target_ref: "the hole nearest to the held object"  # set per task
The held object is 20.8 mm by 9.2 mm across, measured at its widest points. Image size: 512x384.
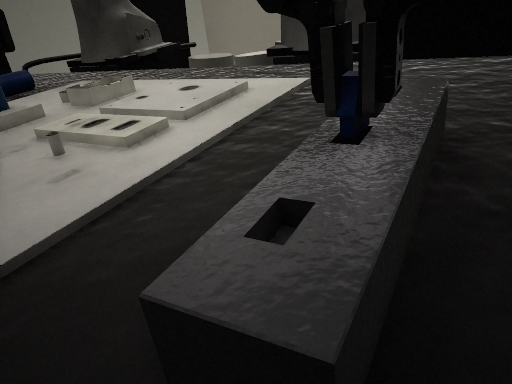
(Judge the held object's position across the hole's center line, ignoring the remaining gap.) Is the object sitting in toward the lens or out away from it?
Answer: out
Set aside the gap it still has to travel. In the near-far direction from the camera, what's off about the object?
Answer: It's too far from the camera.
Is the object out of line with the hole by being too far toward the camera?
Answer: No
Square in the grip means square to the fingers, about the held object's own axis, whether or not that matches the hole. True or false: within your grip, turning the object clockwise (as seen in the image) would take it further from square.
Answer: True
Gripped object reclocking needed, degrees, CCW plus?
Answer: +7°
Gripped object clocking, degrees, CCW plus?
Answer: -7°
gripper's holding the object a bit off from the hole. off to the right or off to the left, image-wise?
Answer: to the right
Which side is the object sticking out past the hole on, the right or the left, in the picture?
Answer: right
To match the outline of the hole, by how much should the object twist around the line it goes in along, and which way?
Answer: Anticlockwise, 7°.
